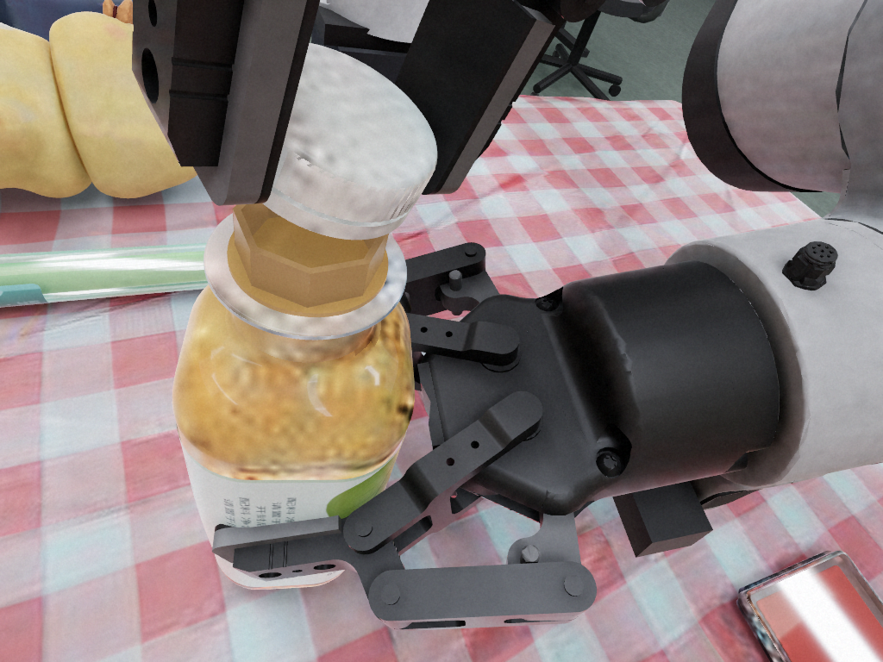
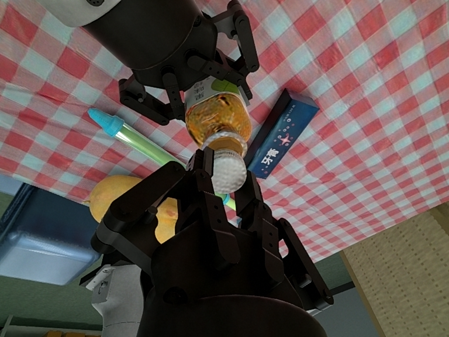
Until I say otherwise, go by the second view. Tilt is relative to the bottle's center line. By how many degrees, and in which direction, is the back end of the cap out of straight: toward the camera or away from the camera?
15°, toward the camera

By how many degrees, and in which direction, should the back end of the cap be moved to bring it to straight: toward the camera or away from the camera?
15°, away from the camera

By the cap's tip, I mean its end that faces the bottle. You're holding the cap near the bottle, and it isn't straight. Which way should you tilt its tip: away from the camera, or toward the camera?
toward

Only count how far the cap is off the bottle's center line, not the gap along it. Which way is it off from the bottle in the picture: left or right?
Left

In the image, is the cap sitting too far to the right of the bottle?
No

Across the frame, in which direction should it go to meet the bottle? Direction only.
right
